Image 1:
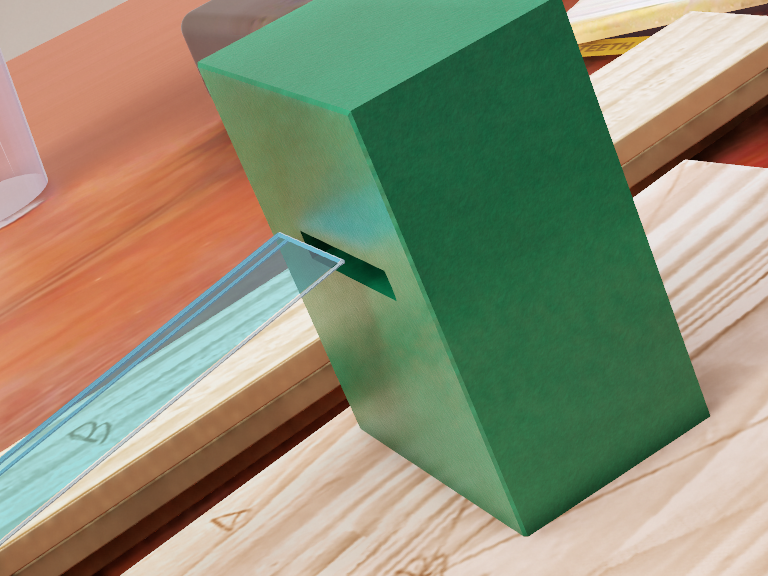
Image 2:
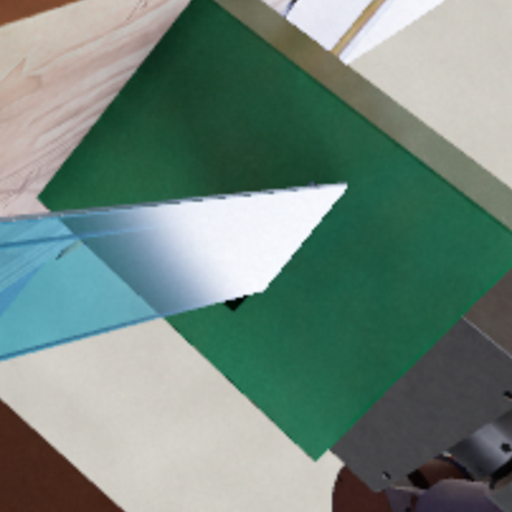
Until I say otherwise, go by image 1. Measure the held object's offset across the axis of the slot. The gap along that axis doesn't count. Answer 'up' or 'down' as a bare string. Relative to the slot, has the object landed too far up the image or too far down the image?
up
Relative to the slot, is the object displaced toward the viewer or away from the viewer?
Away from the viewer
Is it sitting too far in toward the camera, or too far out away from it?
Too far out away from it
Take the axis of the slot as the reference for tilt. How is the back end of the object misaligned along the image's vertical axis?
Tilted down
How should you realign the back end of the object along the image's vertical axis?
Tilt it up
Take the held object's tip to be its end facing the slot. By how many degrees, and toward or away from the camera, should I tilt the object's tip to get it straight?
4 degrees, away from the camera.
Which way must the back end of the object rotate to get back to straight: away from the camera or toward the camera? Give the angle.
Toward the camera, 4°
